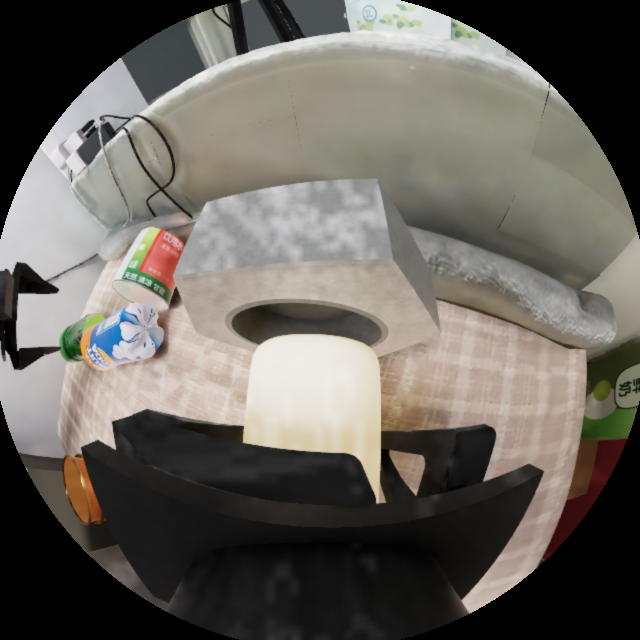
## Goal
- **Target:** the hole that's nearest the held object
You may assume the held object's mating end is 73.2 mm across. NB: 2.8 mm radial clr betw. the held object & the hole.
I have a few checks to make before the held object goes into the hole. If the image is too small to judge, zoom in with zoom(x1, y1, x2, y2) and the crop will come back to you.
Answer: zoom(140, 210, 430, 500)
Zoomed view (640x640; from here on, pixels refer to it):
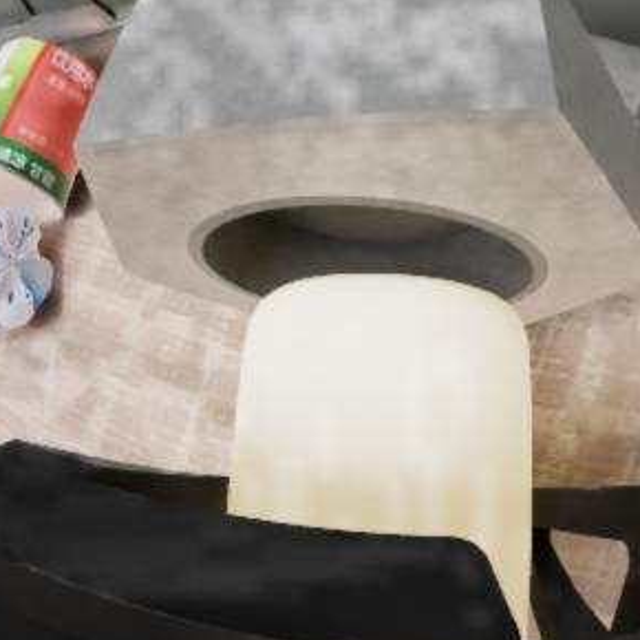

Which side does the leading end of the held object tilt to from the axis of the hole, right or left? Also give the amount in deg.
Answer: 0 degrees

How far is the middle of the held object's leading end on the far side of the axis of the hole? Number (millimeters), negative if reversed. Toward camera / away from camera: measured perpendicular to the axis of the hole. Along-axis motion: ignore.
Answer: 15.3

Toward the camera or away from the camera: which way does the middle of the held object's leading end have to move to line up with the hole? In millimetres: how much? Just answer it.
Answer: Toward, 15.3 mm

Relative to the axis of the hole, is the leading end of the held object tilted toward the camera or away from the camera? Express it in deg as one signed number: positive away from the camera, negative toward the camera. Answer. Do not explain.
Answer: 2

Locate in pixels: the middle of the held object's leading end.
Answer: (388,312)

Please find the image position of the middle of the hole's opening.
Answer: (366,278)

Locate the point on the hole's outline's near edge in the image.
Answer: (365,205)

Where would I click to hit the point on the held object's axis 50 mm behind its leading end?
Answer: (379,503)

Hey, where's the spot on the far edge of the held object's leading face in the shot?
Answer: (385,339)

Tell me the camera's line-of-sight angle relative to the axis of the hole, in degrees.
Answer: 72 degrees

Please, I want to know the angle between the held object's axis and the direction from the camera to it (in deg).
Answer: 74 degrees

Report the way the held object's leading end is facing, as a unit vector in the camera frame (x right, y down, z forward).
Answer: [0.04, -0.91, 0.41]

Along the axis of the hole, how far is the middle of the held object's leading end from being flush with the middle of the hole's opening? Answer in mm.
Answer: 4.3 mm

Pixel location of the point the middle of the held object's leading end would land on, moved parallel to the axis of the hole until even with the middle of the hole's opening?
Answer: (389,297)

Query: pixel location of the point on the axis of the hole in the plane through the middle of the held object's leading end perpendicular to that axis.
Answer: (365,295)
